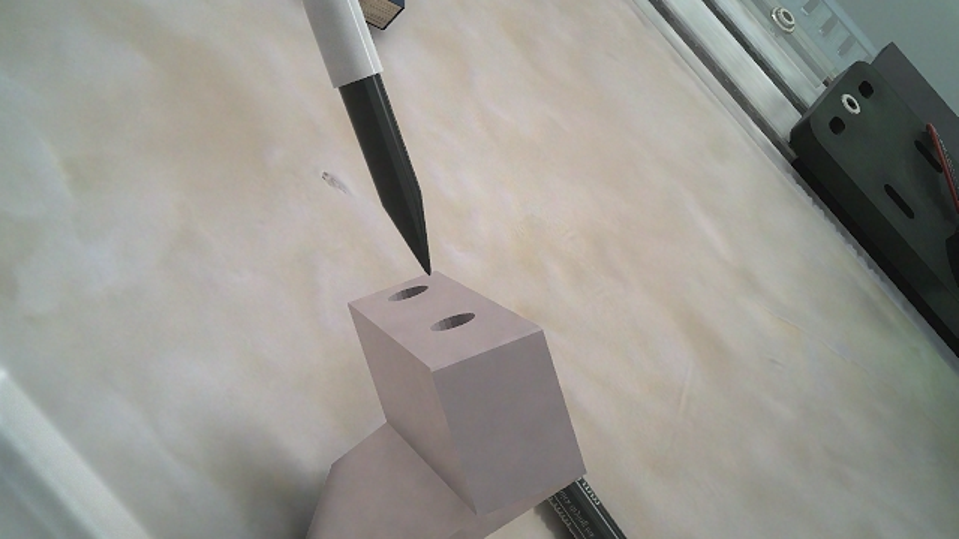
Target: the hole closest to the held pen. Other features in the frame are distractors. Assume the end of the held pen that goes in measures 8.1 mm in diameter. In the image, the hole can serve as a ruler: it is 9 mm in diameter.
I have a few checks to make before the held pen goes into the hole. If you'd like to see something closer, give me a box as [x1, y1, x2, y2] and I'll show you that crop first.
[310, 150, 540, 380]
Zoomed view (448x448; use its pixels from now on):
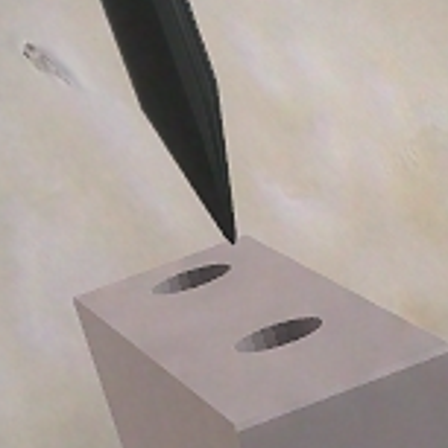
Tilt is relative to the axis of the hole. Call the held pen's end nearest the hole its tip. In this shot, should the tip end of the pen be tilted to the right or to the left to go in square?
It should be tilted to the left.
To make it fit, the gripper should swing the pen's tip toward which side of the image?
Left
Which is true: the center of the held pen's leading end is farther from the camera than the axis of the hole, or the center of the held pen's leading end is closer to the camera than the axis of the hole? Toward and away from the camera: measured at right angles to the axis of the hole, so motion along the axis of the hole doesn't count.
Farther
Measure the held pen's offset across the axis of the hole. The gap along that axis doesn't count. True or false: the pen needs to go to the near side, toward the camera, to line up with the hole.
True
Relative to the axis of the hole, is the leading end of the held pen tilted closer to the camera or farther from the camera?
Closer
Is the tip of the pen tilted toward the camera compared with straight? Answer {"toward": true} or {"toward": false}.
{"toward": true}
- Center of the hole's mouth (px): (278, 335)
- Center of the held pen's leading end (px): (234, 245)
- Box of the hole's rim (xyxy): [233, 317, 322, 353]
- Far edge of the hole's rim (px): (274, 324)
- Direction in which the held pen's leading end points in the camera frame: [0.33, 0.93, 0.15]
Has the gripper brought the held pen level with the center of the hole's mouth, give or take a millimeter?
No
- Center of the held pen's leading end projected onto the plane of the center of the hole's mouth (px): (257, 317)
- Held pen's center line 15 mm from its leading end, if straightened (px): (188, 103)
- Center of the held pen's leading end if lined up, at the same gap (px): (254, 260)
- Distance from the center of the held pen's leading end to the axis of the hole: 9.4 mm
